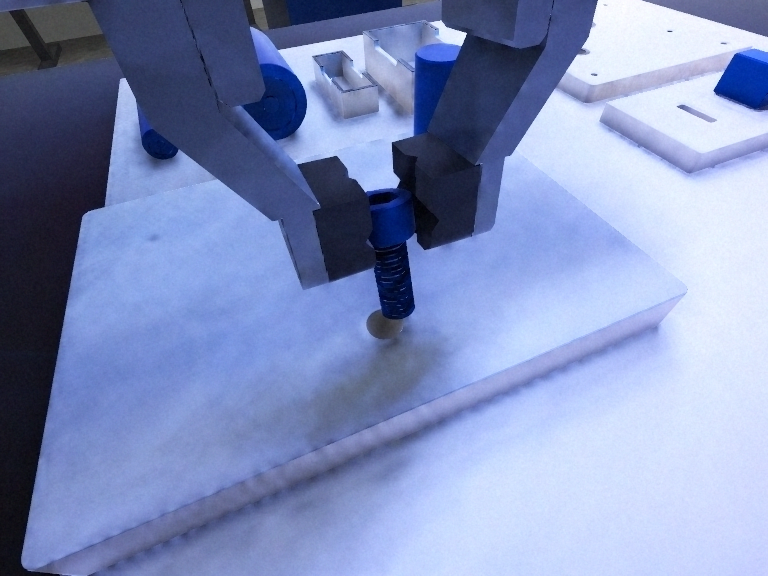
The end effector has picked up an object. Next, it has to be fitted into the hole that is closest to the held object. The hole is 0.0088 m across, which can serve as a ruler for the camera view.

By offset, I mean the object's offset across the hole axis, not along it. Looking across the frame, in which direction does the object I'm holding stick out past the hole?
To the right.
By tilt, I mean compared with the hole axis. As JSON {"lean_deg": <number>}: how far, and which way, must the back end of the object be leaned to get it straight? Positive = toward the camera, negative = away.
{"lean_deg": 17}
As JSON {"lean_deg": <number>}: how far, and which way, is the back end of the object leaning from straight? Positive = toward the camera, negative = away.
{"lean_deg": -17}
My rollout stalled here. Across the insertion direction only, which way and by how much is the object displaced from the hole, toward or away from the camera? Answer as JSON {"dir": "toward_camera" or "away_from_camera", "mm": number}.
{"dir": "away_from_camera", "mm": 1}
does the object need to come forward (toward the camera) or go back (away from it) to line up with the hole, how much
forward, 1 mm
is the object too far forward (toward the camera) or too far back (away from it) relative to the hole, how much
too far back, 1 mm
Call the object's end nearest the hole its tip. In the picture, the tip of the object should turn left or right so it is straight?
left
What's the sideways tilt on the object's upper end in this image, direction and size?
Left, 6°
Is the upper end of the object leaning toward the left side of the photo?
Yes
